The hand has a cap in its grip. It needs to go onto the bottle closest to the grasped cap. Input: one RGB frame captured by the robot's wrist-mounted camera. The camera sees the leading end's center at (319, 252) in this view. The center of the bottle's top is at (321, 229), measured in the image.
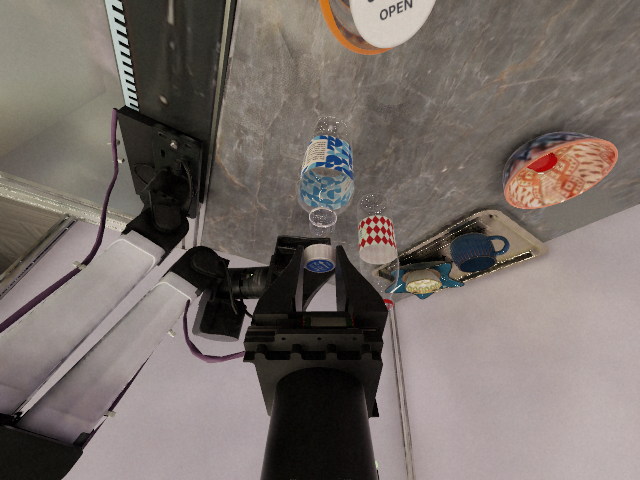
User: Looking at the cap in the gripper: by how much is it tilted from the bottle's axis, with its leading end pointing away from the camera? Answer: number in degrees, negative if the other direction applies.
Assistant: -3
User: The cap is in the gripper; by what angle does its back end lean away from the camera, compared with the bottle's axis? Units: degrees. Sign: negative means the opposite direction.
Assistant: 3
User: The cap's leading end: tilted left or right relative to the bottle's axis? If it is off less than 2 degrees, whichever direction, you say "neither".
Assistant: left
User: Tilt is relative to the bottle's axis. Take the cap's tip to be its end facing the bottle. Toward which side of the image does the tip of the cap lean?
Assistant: Left
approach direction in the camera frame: [0.07, -0.80, 0.60]
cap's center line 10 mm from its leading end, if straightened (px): (319, 261)
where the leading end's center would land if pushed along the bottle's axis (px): (321, 229)
